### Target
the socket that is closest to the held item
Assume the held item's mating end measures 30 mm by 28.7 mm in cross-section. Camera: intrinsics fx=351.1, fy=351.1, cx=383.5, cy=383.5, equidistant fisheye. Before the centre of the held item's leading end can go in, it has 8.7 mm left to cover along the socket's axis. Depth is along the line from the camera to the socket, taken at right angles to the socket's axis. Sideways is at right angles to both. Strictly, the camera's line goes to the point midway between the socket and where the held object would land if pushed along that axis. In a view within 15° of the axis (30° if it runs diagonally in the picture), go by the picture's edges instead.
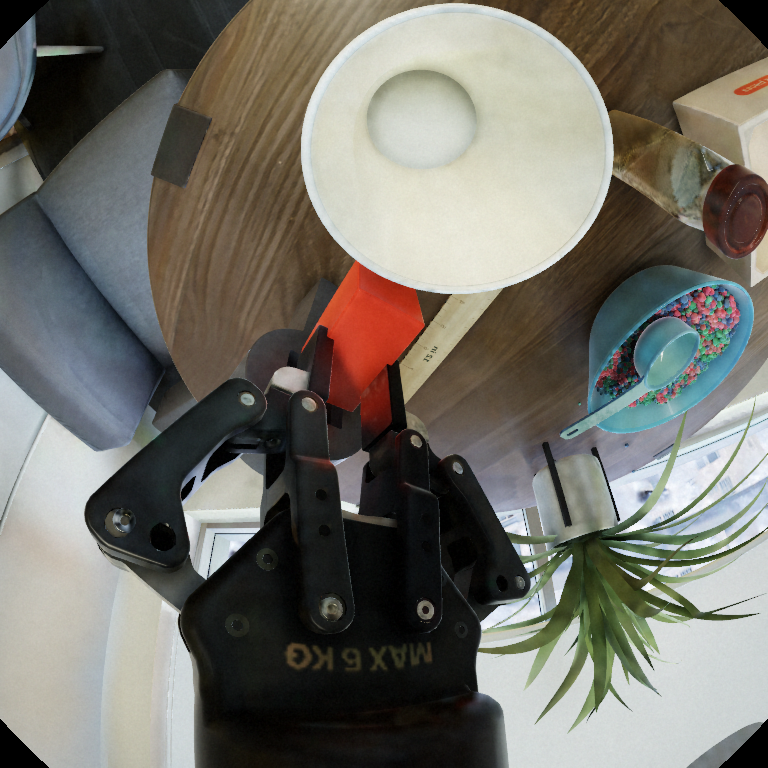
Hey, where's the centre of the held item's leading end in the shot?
(325, 380)
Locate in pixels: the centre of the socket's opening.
(315, 388)
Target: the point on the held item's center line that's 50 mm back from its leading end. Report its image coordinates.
(385, 302)
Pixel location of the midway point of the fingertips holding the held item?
(348, 356)
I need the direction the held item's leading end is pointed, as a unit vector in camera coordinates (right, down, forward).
[-0.56, 0.61, 0.56]
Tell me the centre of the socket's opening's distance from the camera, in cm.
17.3 cm
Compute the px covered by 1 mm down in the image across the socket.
2.0
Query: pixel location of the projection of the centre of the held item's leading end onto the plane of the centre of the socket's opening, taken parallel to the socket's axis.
(315, 389)
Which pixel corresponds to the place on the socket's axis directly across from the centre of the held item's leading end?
(325, 379)
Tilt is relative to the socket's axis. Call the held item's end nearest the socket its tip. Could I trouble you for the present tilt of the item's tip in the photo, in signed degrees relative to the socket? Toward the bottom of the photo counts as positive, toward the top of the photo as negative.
+8°
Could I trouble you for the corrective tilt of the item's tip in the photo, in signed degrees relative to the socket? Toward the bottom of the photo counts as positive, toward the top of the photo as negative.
-8°
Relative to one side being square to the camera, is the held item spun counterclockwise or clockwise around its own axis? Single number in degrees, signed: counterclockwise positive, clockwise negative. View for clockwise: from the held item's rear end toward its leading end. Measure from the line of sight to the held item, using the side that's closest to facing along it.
21
